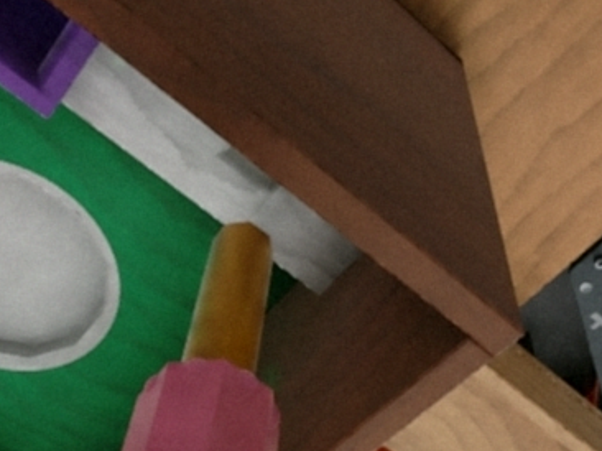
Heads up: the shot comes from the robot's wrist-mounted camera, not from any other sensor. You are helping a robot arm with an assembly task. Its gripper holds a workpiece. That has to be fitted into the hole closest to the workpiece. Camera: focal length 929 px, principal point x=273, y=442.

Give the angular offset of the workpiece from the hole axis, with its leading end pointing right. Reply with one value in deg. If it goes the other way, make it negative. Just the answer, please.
1
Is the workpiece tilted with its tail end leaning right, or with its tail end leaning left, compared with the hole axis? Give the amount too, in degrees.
1° left
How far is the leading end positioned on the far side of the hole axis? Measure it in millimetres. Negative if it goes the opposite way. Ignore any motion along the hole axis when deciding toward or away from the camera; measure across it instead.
-3.5
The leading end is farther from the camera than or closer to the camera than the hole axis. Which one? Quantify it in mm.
3.5 mm closer
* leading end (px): x=245, y=234
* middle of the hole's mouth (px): x=264, y=151
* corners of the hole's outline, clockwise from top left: x=259, y=107, x=308, y=148, x=268, y=192, x=220, y=154
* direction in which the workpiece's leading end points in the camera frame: [0.08, -0.67, 0.74]
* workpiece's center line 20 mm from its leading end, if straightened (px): x=226, y=346
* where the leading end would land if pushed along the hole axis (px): x=265, y=124
